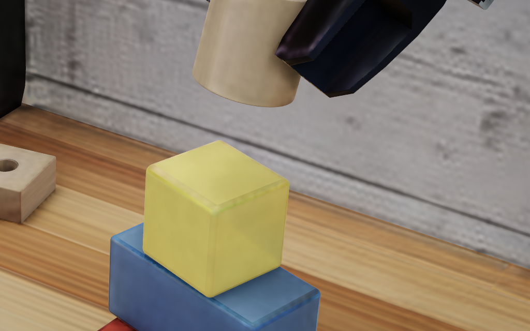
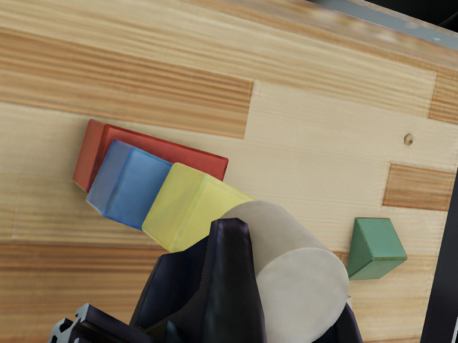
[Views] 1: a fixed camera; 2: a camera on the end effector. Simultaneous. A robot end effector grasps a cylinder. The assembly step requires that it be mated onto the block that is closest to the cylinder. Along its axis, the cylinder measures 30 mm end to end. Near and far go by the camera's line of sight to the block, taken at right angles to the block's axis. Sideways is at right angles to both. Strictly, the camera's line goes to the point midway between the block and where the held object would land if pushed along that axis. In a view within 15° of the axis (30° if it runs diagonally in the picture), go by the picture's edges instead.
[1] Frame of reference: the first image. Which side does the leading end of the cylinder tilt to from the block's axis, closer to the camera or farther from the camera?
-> closer
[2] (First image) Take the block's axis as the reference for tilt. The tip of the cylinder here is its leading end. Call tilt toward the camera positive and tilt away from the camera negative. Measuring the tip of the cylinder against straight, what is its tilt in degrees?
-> +6°
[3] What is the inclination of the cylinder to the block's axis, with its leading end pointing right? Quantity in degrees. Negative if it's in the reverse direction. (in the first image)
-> -10
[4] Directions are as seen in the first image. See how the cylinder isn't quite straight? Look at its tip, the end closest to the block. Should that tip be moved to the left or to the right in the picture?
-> Right
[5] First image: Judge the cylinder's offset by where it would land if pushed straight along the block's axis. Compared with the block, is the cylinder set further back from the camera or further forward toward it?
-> Further forward
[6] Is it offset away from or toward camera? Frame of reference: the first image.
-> Toward
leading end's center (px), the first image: (243, 85)
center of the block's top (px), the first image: (218, 171)
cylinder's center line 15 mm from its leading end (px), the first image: (257, 33)
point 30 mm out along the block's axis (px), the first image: (225, 75)
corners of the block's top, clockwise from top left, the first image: (144, 164), (220, 136), (291, 179), (215, 210)
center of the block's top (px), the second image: (222, 229)
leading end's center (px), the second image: (251, 245)
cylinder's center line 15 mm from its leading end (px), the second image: (272, 270)
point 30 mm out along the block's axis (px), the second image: (269, 255)
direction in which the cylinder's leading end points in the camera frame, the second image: [-0.34, -0.32, 0.88]
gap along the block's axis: 3.0 cm
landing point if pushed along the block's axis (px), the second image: (205, 219)
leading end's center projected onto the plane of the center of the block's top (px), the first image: (235, 183)
